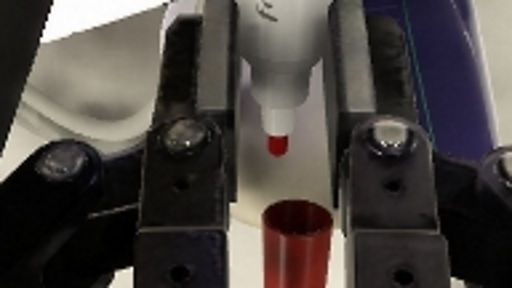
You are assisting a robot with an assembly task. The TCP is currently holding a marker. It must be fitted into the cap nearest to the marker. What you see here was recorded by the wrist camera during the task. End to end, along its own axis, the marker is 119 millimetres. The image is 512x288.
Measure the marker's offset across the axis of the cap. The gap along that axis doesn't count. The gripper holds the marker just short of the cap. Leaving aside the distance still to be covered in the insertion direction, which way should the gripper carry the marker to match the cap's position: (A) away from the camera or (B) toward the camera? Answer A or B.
A
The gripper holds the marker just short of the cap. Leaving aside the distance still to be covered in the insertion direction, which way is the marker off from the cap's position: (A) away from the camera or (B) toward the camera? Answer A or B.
B
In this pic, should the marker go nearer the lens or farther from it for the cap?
Farther
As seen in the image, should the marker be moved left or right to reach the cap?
Right
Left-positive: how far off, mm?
4.7 mm
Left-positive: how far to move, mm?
-4.7 mm
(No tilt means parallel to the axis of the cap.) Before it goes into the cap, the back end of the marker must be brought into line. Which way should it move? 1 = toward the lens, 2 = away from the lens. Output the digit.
2
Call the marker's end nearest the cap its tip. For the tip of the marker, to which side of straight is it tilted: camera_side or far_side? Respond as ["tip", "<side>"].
["tip", "far_side"]
